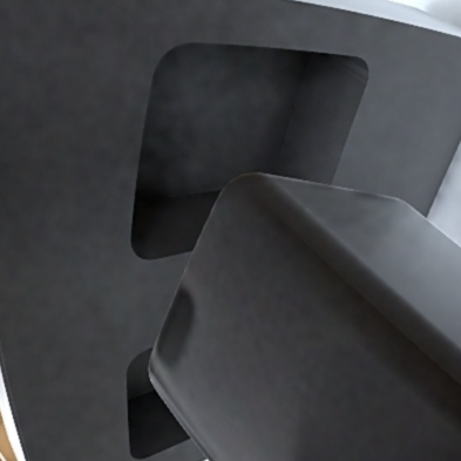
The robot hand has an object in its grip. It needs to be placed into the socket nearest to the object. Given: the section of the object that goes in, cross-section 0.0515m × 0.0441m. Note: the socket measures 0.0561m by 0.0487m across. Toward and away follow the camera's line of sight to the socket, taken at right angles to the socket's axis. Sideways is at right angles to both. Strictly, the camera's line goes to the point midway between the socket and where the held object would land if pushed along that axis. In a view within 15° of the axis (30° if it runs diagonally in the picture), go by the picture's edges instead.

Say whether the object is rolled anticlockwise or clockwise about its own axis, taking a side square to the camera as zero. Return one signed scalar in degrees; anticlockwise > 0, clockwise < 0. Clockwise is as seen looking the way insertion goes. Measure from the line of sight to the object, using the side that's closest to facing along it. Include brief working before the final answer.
Across its leading end, its midline runs from (234, 352) to (322, 183)
Square to the camera, that would run from (201, 348) to (347, 201)
So it's rolled about 30° anticlockwise
So: +30

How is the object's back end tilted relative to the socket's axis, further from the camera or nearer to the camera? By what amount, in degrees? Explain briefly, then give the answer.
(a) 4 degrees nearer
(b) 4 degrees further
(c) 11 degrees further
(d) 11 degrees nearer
If it were straight, the object would be seen about 54° from end-on
It's seen about 58° from end-on
Its back end leans 58 - 54 = 4° further from the camera, so its leading end points nearer to the camera
So: b

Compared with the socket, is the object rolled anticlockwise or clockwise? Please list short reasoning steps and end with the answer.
Across its leading end, its midline runs from (234, 352) to (322, 183)
Matched to the socket, that would run from (253, 346) to (301, 183)
So it's rolled about 15° clockwise
So: Clockwise

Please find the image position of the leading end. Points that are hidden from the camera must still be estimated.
(273, 273)

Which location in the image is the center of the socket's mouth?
(254, 152)

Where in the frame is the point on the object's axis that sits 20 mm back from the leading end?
(341, 341)

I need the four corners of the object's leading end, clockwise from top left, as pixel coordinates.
(224, 164), (390, 195), (306, 337), (139, 369)

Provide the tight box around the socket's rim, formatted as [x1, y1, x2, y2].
[128, 41, 376, 265]

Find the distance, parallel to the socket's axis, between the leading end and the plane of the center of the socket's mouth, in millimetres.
27.0 mm

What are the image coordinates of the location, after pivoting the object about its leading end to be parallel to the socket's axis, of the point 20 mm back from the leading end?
(338, 340)

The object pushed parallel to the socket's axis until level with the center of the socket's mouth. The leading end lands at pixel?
(207, 202)
